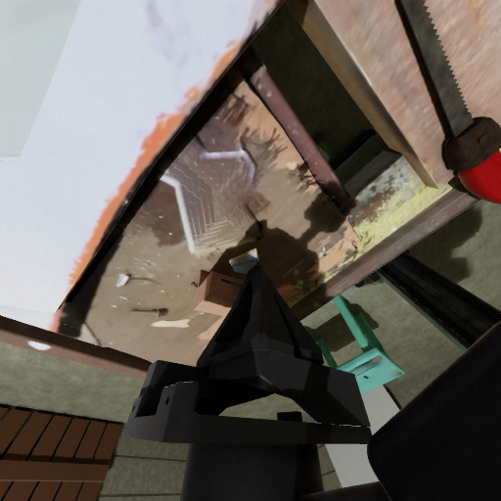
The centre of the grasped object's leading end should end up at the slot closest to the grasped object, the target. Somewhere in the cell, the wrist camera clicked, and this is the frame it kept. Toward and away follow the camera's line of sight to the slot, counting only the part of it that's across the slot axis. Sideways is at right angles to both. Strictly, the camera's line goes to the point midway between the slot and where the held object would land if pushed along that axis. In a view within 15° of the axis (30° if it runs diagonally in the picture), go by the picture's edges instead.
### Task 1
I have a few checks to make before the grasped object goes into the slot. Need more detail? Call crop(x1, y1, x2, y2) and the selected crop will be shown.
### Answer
crop(190, 220, 290, 320)
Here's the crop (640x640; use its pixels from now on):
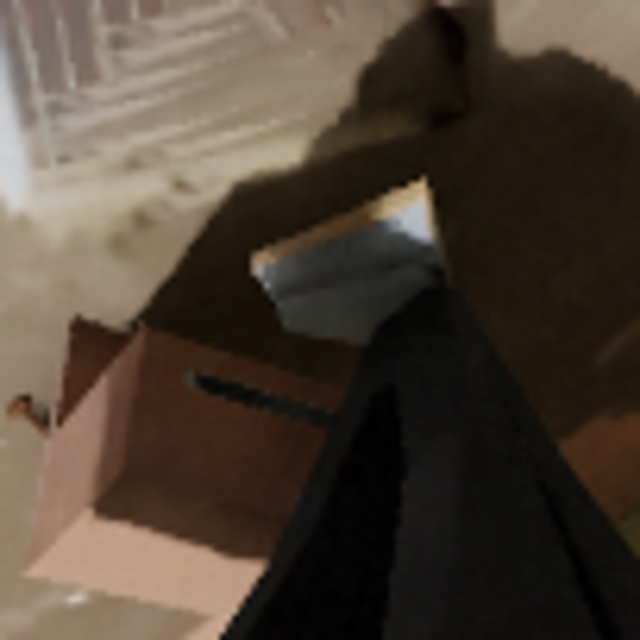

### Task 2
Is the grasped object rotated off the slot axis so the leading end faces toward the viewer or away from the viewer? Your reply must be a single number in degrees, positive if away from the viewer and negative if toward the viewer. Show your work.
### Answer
Leading end at [309, 334]
30 mm back along its center line: [384, 234]
If it were straight, that would be at [422, 224]
The difference has a component of 30.8 px toward the viewer
At about 5.58 px/mm, that's 30.8 / 5.58 = 5.5 mm
Its back end leans asin(5.5 / 30) = 11° that way, so its leading end points away from the viewer
Final answer: 11
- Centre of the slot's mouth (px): [273, 404]
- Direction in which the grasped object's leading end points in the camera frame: [-0.35, 0.50, 0.79]
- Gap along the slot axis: 18.5 mm
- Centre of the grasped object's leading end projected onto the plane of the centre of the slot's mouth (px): [251, 390]
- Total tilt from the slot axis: 11°
